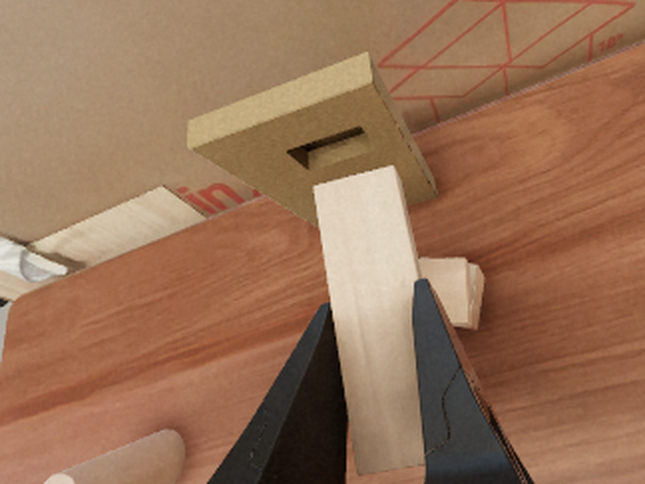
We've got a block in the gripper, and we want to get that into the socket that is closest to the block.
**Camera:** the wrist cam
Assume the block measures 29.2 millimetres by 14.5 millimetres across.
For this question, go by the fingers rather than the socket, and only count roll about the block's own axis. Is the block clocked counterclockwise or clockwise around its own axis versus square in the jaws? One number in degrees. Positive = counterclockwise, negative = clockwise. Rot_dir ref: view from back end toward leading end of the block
-11.7

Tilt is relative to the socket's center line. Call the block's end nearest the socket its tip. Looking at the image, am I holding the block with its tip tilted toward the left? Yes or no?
Yes

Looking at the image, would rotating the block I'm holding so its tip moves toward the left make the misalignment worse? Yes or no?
Yes

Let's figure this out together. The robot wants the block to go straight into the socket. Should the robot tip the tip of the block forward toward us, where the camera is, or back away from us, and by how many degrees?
Back away from us, 4.9 degrees.

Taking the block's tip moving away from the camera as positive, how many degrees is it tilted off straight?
-4.9°

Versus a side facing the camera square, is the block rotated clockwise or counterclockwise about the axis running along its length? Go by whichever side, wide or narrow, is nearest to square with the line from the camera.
Counterclockwise

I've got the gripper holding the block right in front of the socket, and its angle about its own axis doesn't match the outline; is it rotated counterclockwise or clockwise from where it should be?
It's rotated 6.9° clockwise from where it should be.

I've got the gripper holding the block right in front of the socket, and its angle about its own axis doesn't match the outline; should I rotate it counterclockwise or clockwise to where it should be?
Rotate it 6.9° counterclockwise.

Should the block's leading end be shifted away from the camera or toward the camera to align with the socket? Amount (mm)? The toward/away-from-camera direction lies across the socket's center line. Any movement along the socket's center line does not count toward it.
Away, 22.4 mm

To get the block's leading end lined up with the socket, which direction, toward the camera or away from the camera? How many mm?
Away, 22.4 mm
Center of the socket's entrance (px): [332, 150]
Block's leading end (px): [358, 182]
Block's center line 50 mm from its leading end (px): [384, 323]
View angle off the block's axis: 67.4°
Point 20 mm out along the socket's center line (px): [337, 191]
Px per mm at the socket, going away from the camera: 1.3
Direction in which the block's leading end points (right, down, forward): [-0.19, -0.94, 0.29]
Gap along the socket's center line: 28.7 mm
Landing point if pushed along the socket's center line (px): [349, 116]
